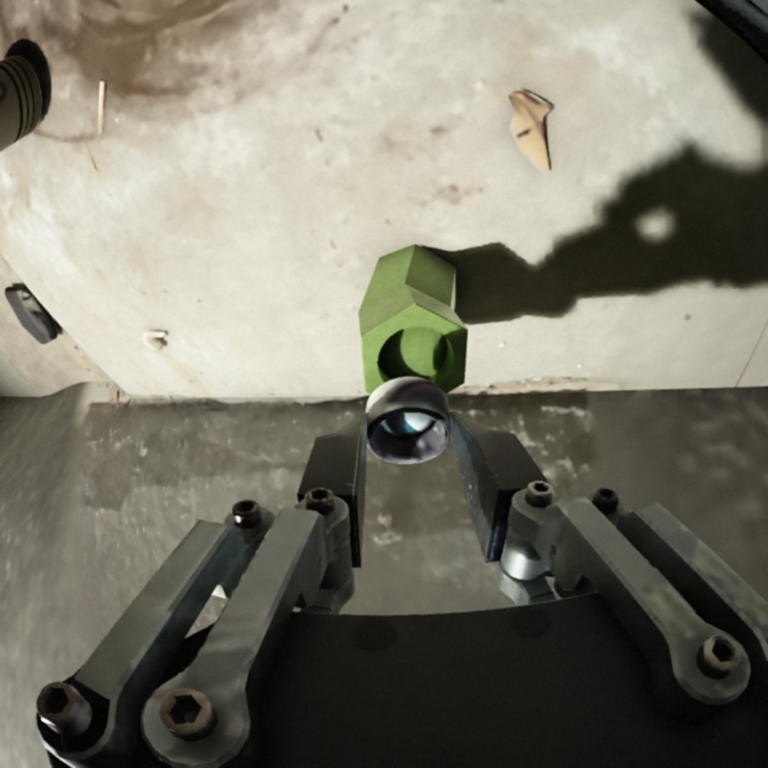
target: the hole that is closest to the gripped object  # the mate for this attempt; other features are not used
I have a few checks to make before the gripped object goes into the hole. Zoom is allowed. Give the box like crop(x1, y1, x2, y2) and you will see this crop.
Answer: crop(330, 310, 500, 480)
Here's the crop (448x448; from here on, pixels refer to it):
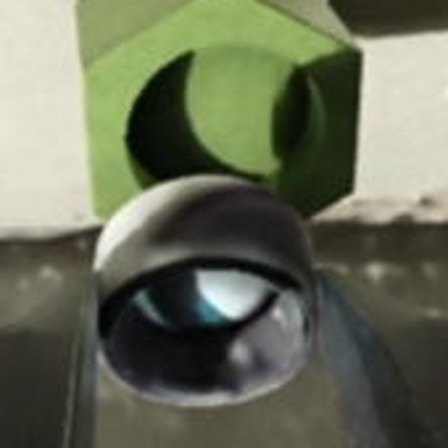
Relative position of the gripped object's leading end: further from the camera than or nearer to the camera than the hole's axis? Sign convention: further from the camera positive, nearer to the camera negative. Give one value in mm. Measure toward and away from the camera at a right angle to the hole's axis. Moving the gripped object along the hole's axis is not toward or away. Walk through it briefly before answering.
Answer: Leading end at [203, 253], hole at [226, 136]
Gap along the axis ≈ 17.6 mm
Pushed straight in, it lands at [186, 191]
Its miss has a component of 39.8 px further from the camera
Scale that way ≈ 5.74 px/mm
Offset = 39.8 / 5.74 = 6.9 mm
Answer: 6.9
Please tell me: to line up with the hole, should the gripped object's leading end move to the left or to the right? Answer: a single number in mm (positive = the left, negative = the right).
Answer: -8.3
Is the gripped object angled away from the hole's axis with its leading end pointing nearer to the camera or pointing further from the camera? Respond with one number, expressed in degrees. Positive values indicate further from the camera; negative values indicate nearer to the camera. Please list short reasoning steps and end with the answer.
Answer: If it were straight, the gripped object would be seen about 34° from end-on
It's seen about 45° from end-on
Its tail end leans 45 - 34 = 11° further from the camera, so its leading end points nearer to the camera
Answer: -11
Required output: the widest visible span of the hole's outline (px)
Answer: 204 px
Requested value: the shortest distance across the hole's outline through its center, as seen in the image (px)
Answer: 178 px
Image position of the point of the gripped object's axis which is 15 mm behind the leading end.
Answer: [210, 336]
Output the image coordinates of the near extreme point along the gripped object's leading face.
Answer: [173, 176]
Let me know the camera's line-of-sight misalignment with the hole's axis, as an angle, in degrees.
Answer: 29°
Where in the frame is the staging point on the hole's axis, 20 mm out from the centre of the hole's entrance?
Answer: [251, 203]
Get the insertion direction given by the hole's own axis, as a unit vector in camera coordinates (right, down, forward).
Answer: [-0.10, -0.50, 0.86]
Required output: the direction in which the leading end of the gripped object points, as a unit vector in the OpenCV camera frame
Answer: [-0.01, -0.67, 0.74]
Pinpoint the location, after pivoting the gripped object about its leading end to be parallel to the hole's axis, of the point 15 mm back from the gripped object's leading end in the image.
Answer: [221, 318]
